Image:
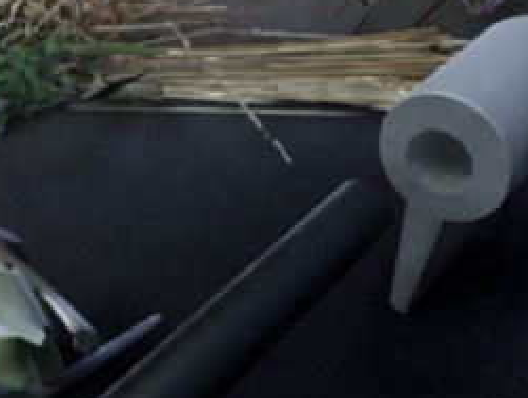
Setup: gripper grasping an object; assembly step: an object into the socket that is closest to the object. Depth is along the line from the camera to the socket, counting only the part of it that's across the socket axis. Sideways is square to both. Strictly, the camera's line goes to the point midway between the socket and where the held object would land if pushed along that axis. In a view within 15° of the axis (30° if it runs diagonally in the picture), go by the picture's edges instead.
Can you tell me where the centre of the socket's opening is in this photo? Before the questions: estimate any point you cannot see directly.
[437, 163]
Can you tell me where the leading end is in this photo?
[366, 207]
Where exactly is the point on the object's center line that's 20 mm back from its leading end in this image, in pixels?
[295, 274]
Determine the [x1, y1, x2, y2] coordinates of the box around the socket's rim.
[405, 129, 473, 194]
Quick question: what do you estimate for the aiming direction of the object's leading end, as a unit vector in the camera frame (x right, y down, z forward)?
[0.69, -0.62, 0.37]
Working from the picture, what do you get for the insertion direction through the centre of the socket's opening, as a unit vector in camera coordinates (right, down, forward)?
[0.69, -0.63, 0.36]
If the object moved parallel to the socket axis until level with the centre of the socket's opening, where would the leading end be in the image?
[402, 174]
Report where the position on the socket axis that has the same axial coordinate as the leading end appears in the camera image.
[400, 199]
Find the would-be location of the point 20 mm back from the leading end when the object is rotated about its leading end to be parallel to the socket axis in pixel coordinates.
[295, 274]
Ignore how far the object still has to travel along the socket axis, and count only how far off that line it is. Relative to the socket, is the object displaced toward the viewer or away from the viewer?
Away from the viewer
